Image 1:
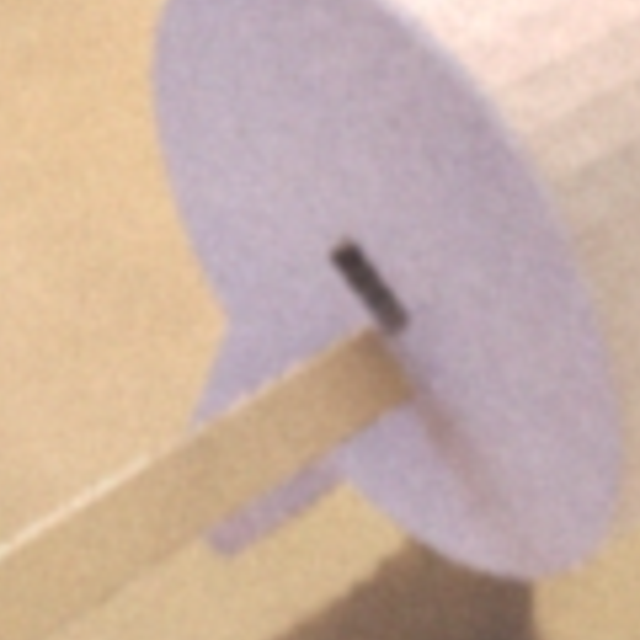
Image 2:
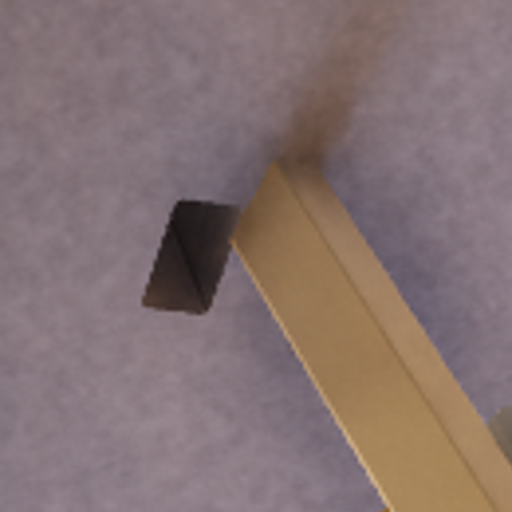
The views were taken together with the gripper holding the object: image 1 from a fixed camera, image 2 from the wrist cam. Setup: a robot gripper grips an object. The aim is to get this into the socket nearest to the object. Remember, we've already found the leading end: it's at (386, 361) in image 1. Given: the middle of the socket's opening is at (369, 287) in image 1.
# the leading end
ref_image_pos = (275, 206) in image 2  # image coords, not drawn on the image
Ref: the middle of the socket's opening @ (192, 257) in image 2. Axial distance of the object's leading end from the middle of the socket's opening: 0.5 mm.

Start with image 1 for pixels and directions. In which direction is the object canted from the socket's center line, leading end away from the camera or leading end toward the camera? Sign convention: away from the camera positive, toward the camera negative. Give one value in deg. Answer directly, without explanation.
-6

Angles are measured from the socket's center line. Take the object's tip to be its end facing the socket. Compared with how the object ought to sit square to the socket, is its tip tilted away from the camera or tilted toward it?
Toward it
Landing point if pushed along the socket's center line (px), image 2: (273, 201)
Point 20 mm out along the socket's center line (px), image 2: (276, 469)
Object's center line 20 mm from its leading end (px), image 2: (407, 408)
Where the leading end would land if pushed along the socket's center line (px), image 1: (392, 357)

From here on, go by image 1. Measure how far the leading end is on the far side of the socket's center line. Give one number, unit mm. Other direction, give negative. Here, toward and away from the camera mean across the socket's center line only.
2.7

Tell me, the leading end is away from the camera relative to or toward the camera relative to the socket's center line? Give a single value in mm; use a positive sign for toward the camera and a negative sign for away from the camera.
-2.7

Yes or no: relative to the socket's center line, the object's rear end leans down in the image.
Yes
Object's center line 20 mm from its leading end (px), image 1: (130, 531)
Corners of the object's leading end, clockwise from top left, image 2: (274, 155), (322, 168), (275, 255), (227, 243)
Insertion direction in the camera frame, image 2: [-0.34, -0.51, 0.79]
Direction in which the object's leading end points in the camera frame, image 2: [-0.44, -0.50, 0.75]
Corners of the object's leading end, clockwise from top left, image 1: (354, 329), (369, 320), (419, 393), (403, 400)

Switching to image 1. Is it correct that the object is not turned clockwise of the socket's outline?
No

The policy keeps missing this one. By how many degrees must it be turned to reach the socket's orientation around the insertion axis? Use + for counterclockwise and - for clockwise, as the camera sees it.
10°
